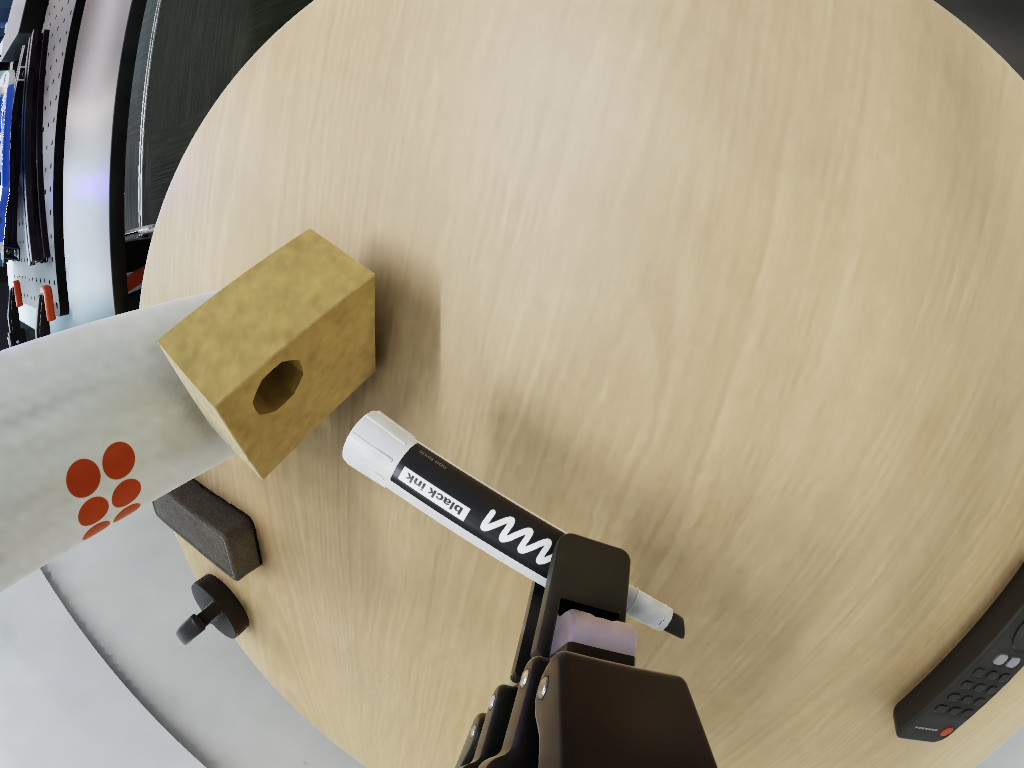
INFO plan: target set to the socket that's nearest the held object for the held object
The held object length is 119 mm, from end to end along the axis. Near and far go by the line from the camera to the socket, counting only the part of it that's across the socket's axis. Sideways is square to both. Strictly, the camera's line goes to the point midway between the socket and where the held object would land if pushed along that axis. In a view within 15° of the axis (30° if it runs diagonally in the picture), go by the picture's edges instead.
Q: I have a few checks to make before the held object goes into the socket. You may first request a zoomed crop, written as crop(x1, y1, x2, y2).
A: crop(210, 280, 580, 650)
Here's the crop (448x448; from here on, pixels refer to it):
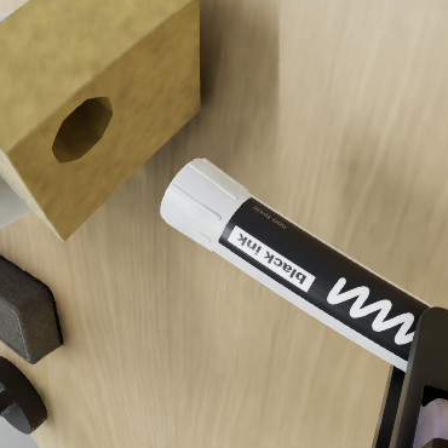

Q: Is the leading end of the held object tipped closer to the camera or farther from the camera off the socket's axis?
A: Farther

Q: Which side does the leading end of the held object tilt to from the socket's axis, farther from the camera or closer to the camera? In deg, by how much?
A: 3° farther
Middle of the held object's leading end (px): (182, 188)
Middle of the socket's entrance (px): (83, 130)
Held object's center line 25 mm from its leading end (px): (259, 240)
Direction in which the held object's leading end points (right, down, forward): [-0.85, -0.50, 0.16]
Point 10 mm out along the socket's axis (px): (105, 151)
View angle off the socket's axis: 60°

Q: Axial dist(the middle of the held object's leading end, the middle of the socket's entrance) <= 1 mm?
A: No
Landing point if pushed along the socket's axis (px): (93, 110)
